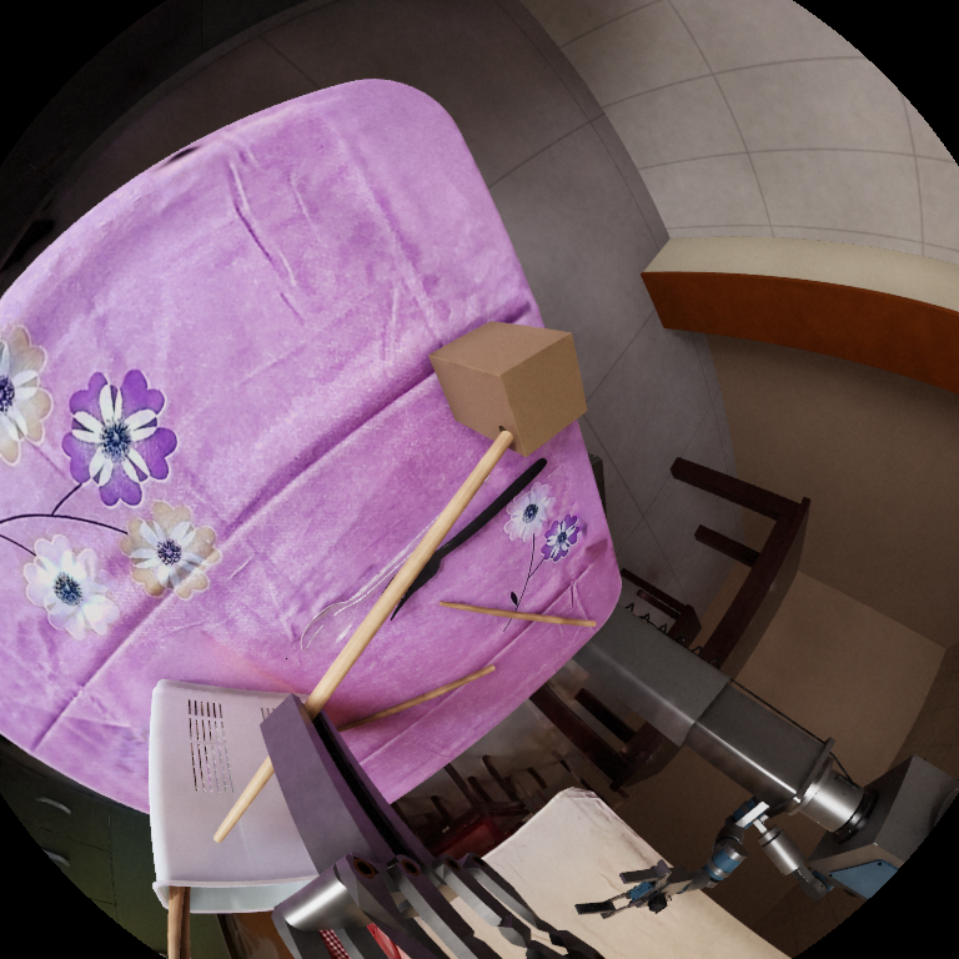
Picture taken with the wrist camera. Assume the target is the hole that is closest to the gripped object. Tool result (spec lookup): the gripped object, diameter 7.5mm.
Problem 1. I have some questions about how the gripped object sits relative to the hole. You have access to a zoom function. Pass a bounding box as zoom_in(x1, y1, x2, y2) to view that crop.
zoom_in(430, 370, 560, 500)
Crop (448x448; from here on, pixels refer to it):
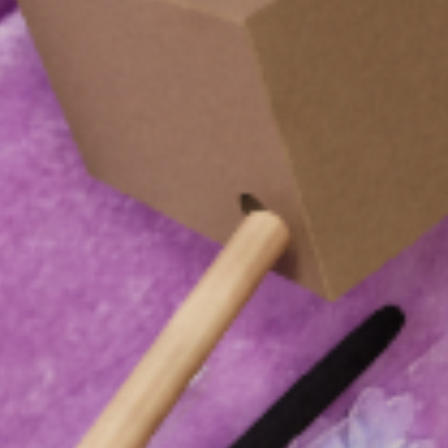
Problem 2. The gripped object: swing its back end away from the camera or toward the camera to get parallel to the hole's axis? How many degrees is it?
16° away
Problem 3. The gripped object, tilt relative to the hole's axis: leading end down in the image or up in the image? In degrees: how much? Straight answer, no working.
14° up
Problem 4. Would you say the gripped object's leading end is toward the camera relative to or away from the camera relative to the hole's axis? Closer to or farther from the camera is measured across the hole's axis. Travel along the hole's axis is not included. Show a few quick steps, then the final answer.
Leading end at [270, 227], hole at [256, 215]
Gap along the axis ≈ 1.2 mm
Pushed straight in, it lands at [275, 223]
Its miss has a component of 11.0 px toward the camera
Scale that way ≈ 2.58 px/mm
Offset = 11.0 / 2.58 = 4.3 mm
So: toward
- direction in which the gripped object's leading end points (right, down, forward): [0.50, -0.69, 0.52]
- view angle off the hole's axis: 66°
